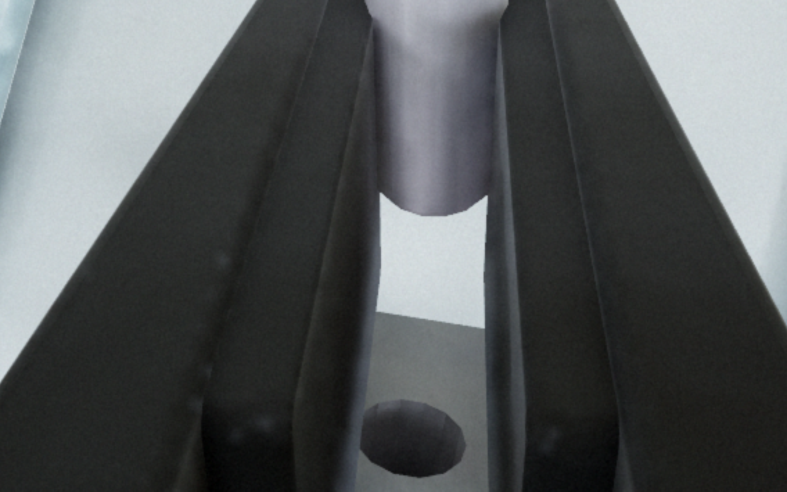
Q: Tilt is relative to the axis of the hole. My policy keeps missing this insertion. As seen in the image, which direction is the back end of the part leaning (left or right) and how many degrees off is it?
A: Left, 8 degrees
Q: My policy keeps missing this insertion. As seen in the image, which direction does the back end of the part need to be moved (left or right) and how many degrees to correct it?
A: Right, 8 degrees
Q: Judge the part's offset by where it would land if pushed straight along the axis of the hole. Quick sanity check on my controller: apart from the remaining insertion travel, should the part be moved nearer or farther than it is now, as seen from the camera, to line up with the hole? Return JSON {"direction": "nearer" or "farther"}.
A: {"direction": "farther"}
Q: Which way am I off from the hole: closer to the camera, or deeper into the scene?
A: Closer to the camera.
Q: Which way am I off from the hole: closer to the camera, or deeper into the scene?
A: Closer to the camera.
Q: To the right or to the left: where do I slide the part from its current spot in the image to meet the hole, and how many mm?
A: To the right, 1.9 mm
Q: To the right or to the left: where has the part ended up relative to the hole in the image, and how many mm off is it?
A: To the left, 1.9 mm
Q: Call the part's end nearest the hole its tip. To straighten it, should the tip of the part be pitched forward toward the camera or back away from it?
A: The tip should be pitched forward toward the camera.
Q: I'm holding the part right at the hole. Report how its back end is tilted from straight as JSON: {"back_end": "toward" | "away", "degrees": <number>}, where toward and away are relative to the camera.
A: {"back_end": "toward", "degrees": 10}
